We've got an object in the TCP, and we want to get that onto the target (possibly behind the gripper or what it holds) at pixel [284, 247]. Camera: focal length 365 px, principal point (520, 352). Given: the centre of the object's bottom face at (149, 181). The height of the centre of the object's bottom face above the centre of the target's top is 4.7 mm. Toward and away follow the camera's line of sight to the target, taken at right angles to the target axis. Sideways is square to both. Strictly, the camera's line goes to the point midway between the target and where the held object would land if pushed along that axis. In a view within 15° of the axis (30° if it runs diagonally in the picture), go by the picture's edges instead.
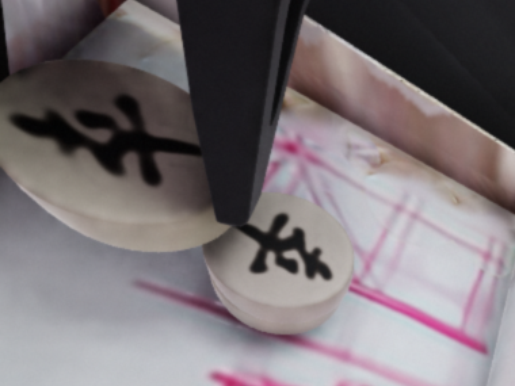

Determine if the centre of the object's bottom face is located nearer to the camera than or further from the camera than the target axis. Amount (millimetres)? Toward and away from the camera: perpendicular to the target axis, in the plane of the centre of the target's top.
11.8 mm further

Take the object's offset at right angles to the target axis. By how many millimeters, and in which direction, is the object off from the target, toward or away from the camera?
11.8 mm away from the camera

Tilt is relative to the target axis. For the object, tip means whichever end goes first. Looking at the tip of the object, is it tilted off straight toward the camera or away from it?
Away

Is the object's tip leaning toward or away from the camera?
It's leaning away from the camera.

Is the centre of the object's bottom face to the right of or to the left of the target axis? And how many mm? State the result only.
16.7 mm left

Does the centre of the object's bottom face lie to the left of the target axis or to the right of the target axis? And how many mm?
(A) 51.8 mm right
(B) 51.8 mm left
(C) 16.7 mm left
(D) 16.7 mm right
C
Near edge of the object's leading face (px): (173, 253)
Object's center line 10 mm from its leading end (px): (124, 141)
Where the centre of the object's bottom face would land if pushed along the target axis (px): (158, 198)
